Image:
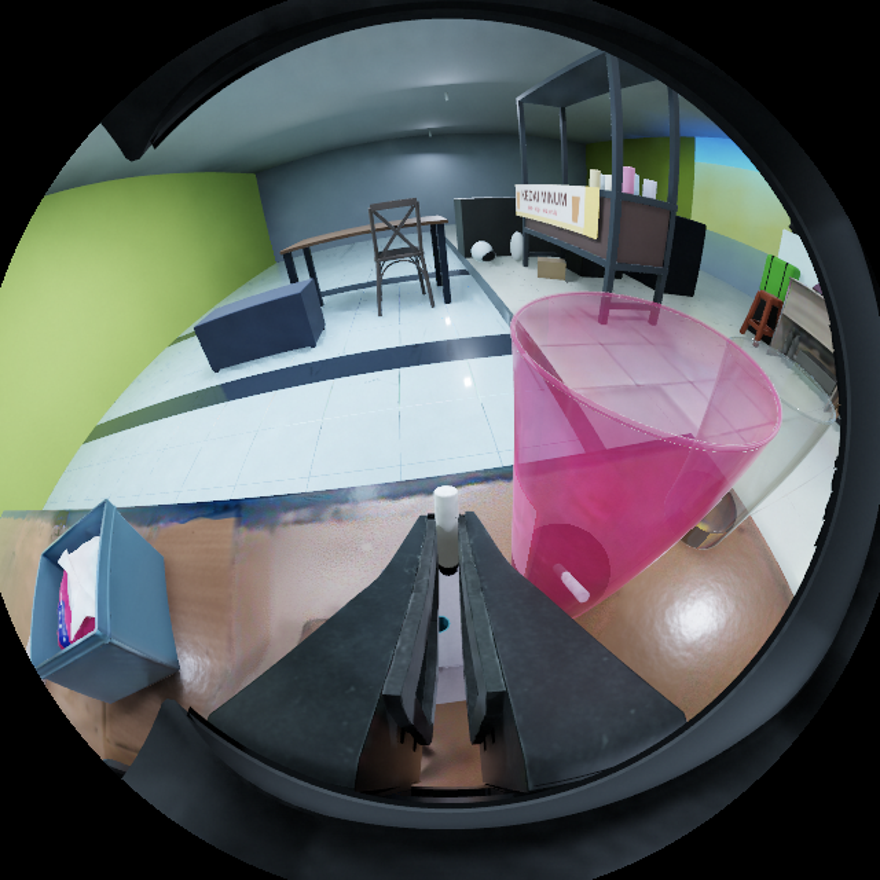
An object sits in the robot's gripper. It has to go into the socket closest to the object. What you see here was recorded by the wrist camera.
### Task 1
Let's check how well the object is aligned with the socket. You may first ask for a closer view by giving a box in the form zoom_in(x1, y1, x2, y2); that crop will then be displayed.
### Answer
zoom_in(330, 440, 560, 670)
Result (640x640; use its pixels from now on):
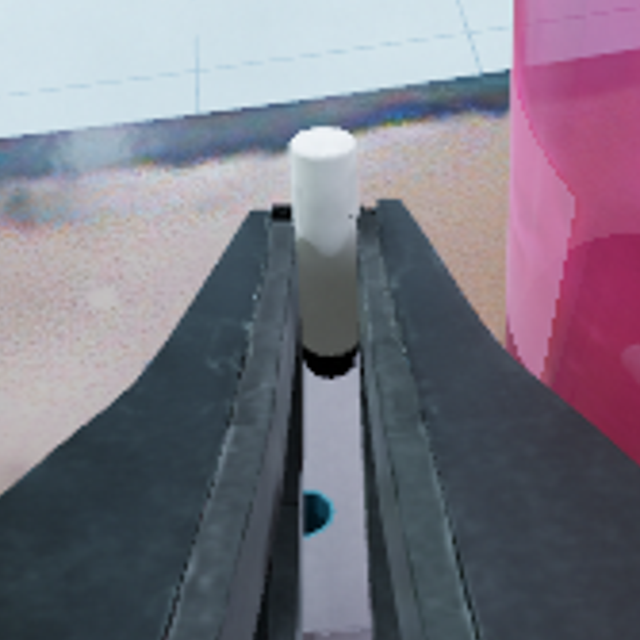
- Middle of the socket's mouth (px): (302, 513)
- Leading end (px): (330, 372)
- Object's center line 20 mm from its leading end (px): (324, 228)
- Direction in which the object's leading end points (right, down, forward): [0.04, 0.95, 0.30]
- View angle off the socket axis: 41°
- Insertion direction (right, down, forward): [0.03, 0.96, 0.28]
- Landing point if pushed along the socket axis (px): (334, 545)
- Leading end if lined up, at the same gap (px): (292, 341)

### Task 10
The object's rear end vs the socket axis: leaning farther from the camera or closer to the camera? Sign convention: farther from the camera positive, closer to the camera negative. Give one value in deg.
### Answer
-1

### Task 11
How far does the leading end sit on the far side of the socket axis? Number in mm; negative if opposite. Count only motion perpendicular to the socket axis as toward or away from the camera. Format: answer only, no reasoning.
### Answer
-6.3

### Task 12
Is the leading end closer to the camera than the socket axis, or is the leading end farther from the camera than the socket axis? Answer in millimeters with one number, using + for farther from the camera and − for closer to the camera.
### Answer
-6.3
